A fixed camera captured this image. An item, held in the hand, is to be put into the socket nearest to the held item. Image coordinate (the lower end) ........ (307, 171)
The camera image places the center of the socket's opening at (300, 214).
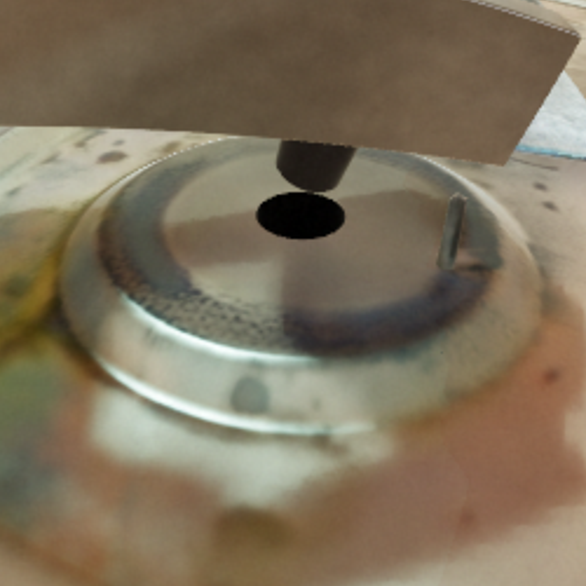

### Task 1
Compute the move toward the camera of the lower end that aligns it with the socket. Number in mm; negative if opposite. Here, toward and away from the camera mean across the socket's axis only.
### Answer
-5.3
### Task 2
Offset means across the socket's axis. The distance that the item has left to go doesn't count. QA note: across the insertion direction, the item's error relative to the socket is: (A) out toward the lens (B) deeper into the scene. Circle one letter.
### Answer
A
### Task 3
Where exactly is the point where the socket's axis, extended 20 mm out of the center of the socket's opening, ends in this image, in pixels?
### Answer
(301, 137)
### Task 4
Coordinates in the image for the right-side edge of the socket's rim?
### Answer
(345, 215)
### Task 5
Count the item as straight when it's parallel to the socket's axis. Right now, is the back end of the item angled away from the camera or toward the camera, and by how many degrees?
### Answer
Toward the camera, 11 degrees
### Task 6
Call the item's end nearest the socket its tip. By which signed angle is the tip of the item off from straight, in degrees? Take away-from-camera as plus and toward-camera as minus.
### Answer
+11°
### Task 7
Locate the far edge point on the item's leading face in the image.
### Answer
(308, 151)
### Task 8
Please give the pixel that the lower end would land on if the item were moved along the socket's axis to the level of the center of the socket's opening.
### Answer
(306, 226)
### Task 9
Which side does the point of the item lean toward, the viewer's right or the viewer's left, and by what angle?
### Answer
The viewer's left, 16°
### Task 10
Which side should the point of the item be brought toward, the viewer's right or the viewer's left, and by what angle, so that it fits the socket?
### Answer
The viewer's right, 16°
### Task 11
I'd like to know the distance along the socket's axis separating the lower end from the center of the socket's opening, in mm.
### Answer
14.3
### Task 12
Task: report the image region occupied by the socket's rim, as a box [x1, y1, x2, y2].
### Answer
[255, 192, 345, 239]
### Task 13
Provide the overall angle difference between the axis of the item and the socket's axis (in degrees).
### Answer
19
